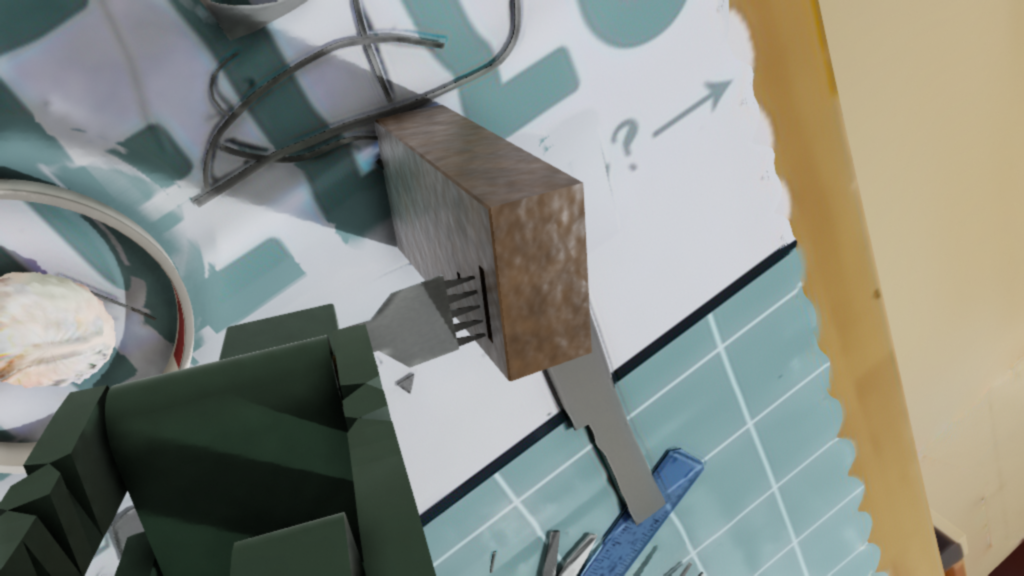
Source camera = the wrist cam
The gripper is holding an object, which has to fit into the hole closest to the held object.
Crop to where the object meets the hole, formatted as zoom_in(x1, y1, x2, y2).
zoom_in(350, 210, 530, 390)
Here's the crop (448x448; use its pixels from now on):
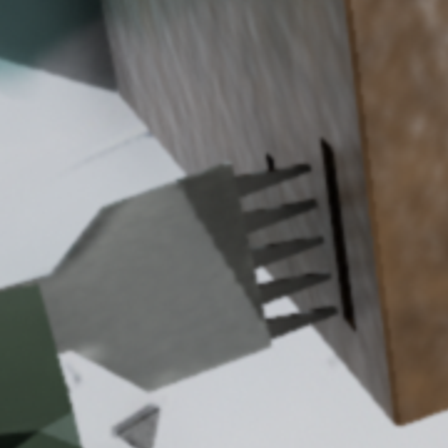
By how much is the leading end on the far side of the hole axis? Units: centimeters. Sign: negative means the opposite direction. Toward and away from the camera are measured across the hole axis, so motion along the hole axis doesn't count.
0.31
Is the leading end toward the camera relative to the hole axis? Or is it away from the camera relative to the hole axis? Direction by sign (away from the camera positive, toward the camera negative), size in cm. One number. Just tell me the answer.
0.31
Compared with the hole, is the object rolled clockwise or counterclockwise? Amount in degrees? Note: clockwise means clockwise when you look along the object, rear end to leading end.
18° counterclockwise
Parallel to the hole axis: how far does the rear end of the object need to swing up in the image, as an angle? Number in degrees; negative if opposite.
0
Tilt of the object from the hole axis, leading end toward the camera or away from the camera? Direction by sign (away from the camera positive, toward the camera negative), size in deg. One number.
1
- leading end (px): (325, 237)
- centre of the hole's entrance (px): (338, 236)
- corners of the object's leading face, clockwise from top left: (305, 161), (309, 162), (344, 312), (340, 310)
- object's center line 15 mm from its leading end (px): (184, 280)
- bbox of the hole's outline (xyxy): [319, 135, 356, 333]
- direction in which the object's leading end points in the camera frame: [0.90, -0.27, 0.35]
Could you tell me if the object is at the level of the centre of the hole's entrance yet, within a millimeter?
yes
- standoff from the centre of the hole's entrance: 0.05 cm
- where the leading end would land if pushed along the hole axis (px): (329, 236)
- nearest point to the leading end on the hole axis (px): (334, 237)
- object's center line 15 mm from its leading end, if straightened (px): (184, 281)
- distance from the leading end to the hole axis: 0.31 cm
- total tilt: 1°
